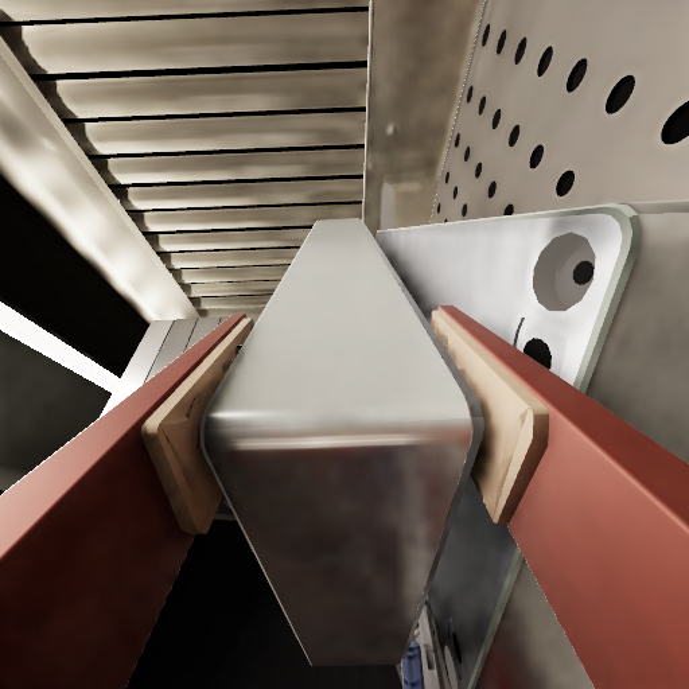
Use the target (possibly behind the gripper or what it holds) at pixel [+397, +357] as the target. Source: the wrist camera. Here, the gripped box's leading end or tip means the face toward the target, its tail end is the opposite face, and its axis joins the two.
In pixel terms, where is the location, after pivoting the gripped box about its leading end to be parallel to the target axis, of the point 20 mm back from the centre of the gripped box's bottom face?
[347, 363]

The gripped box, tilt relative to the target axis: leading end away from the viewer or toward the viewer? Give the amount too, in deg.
0 degrees

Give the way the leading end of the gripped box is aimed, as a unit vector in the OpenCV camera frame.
[1.00, -0.05, -0.01]

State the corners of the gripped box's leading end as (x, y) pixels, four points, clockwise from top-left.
[361, 219], [489, 417], [404, 660], [362, 355]

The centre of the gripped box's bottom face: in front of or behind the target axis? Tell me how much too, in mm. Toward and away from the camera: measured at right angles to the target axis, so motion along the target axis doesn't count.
Can't tell exactly from this view: probably between 1 mm behind and 21 mm behind. A closer look or another angle would help.

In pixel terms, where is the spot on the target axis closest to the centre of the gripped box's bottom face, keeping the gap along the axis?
[377, 358]

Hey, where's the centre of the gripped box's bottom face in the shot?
[375, 362]

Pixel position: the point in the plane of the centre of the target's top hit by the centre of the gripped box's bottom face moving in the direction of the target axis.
[394, 361]

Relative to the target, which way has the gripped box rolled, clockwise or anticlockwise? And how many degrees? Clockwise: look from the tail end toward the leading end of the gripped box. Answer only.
9 degrees clockwise

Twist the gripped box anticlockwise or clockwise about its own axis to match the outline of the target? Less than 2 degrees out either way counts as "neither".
anticlockwise

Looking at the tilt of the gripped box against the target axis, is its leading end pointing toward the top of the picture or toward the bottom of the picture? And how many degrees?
1 degree up

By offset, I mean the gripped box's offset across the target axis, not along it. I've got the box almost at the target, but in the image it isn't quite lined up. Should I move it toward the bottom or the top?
top

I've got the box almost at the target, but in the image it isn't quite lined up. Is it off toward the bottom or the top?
bottom

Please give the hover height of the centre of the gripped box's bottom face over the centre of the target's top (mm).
13

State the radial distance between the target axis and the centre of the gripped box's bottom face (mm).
10
